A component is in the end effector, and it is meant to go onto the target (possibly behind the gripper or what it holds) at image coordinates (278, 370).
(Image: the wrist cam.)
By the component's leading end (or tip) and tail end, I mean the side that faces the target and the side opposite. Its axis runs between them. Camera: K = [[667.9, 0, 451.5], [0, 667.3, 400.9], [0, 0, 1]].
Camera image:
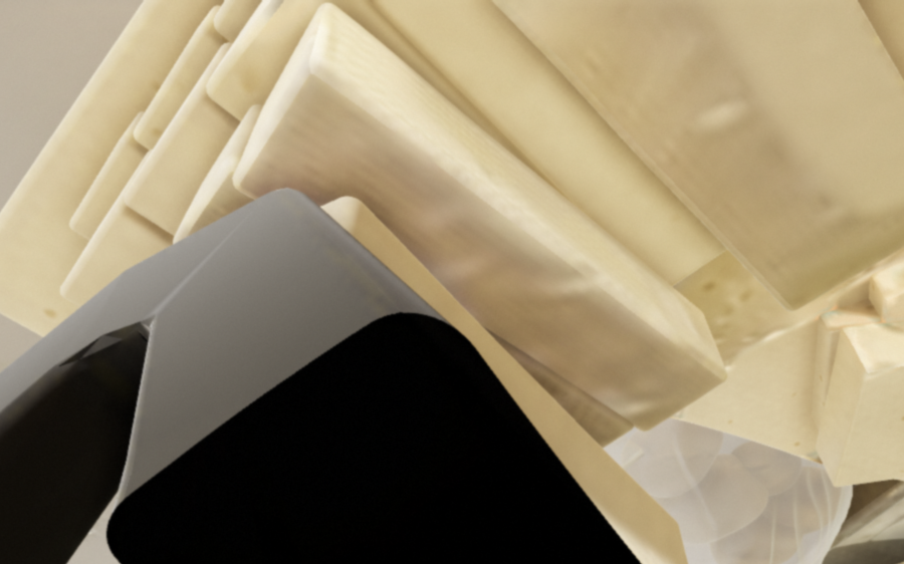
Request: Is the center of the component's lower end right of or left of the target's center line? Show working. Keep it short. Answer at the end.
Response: Leading end at (464, 422), target at (278, 370)
Gap along the axis ≈ 18.9 mm
Pushed straight on, it lands at (461, 292)
Its miss has a component of 171.3 px right
Scale that way ≈ 8.72 px/mm
Offset = 171.3 / 8.72 = 19.6 mm
Final answer: Right

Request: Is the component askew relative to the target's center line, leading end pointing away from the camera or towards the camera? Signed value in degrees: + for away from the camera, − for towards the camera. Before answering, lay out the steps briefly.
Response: If it were straight, the component would be seen about 49° from end-on
It's seen about 48° from end-on
Its tail end leans 49 - 48 = 1° towards the camera, so its leading end points away from the camera
Final answer: +1

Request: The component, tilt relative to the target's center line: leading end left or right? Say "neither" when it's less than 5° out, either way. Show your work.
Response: Leading end at (464, 422)
10 mm back along its center line: (464, 515)
If it were straight, that would be at (467, 516)
The difference has a component of 3.1 px left
At about 12.32 px/mm, that's 3.1 / 12.32 = 0.3 mm
Its tail end leans asin(0.3 / 10) = 2° that way, so its leading end points right
Final answer: neither

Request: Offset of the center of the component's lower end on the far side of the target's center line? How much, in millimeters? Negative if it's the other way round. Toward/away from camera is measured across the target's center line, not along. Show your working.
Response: Leading end at (464, 422), target at (278, 370)
Gap along the axis ≈ 18.9 mm
Pushed straight on, it lands at (461, 292)
Its miss has a component of 101.9 px towards the camera
Scale that way ≈ 6.45 px/mm
Offset = 101.9 / 6.45 = 15.8 mm
Final answer: -15.8

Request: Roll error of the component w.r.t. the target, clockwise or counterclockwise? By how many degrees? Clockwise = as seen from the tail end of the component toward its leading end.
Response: Clockwise, 7°

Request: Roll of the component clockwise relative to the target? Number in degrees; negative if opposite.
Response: +7
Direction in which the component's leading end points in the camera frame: [0.02, -0.72, 0.69]
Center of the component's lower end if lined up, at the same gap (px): (247, 498)
